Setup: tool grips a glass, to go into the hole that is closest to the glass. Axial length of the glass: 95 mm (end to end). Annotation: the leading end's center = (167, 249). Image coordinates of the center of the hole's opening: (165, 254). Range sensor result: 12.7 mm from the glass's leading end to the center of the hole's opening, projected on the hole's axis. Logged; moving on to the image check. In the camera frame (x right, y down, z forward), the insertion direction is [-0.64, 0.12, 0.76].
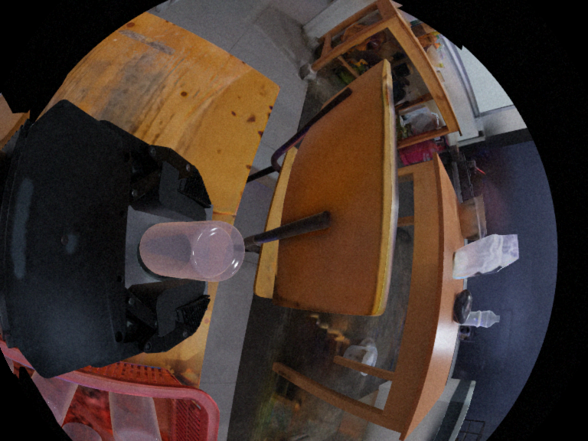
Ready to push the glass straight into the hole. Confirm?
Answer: No. Swing the glass's rear end 19 degrees left, pivoting on its leading end. Shift the glass 6 mm down in the image. Then push it straight in.
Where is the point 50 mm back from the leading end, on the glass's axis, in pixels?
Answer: (191, 251)
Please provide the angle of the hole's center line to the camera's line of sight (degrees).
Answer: 7 degrees
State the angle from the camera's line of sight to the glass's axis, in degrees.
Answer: 26 degrees
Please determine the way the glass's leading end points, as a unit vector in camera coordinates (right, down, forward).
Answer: [-0.86, 0.07, 0.51]
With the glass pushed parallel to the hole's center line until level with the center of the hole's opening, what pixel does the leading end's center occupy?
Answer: (166, 249)
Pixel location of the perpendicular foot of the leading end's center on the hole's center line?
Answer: (167, 255)
